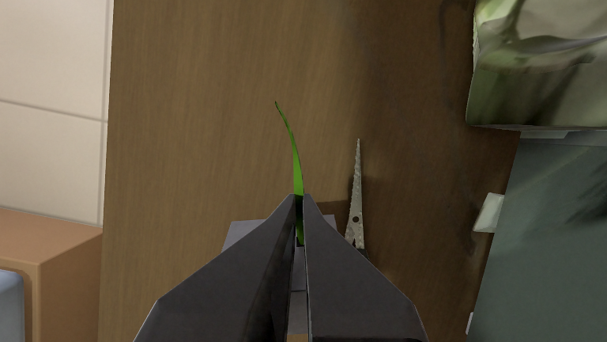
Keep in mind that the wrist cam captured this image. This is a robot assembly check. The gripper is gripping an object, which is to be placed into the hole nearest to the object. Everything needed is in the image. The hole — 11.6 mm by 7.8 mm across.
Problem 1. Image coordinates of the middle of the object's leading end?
[302, 243]
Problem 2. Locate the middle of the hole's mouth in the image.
[306, 241]
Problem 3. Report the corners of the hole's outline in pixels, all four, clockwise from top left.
[296, 236], [315, 235], [316, 245], [296, 247]
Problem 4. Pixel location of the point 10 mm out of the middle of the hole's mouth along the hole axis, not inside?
[304, 229]
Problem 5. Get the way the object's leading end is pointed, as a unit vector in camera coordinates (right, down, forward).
[0.06, 0.84, 0.55]
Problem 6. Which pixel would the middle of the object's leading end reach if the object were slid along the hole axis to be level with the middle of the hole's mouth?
[302, 245]
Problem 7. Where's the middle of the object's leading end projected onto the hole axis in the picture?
[305, 238]
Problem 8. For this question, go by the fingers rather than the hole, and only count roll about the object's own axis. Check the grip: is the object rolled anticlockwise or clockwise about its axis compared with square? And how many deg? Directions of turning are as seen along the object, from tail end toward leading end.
Hard to tell from this view: somewhere between 11° clockwise and 19° anticlockwise. I'd look again from closer, or from another side.
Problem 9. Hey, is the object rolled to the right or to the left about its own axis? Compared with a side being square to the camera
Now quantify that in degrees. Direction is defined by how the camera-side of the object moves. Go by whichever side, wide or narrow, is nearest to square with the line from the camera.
Can't tell exactly from this view: somewhere between 26° left and 5° right. A closer look or another angle would help.
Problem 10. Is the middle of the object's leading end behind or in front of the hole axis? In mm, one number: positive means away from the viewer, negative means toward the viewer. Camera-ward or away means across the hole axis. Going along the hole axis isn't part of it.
-3
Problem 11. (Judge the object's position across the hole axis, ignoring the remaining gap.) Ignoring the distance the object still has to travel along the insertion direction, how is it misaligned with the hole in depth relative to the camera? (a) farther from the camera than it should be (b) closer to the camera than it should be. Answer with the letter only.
b
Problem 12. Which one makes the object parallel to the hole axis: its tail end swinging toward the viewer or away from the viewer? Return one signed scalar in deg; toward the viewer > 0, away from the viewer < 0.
-1
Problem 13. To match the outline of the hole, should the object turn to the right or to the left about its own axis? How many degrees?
Hard to tell from this view: probably between 9° left and 21° right. A closer look or another angle would help.
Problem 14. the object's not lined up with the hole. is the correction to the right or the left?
to the right
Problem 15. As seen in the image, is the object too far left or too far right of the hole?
Too far left
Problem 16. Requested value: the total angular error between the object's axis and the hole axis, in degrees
1°
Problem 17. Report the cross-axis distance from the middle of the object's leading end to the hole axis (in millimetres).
4 mm
